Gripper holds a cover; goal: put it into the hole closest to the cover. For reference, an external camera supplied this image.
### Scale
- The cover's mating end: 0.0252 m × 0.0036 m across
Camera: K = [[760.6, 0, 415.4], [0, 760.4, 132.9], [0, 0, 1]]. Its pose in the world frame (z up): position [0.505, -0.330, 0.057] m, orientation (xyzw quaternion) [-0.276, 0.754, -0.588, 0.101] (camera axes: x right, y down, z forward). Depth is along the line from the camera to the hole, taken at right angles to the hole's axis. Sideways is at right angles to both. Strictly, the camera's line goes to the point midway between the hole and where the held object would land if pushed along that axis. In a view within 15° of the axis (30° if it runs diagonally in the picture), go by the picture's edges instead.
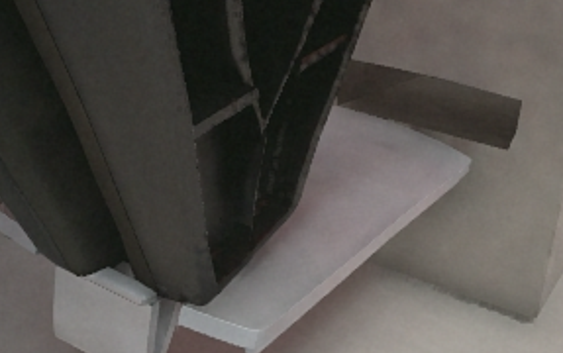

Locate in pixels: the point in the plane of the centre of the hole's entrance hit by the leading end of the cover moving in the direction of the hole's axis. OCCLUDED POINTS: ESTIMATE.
(403, 130)
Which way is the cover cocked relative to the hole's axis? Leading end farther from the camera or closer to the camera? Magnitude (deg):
farther, 3.7°
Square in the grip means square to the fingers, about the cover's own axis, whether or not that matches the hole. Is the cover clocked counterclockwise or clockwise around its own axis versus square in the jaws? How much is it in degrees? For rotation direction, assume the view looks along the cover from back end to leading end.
clockwise, 4.7°
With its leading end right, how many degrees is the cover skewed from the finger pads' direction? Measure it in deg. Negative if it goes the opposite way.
-1.0
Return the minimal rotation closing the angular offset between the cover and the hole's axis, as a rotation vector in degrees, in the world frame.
[-2, 0, -3]
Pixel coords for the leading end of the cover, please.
(399, 132)
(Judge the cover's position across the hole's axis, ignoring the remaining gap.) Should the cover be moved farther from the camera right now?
No
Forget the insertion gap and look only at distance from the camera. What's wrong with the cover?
Too far from the camera.
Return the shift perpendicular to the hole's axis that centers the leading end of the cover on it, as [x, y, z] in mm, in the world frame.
[-2.2, -0.4, 5.3]
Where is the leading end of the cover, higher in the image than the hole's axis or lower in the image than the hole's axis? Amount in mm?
lower, 2.8 mm
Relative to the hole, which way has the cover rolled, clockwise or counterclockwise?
clockwise
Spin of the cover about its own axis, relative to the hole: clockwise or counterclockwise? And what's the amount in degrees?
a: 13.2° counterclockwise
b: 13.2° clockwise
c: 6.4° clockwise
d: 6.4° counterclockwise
c
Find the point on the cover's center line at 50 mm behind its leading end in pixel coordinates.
(202, 235)
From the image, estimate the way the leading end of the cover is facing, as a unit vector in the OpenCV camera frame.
[0.33, -0.18, 0.93]
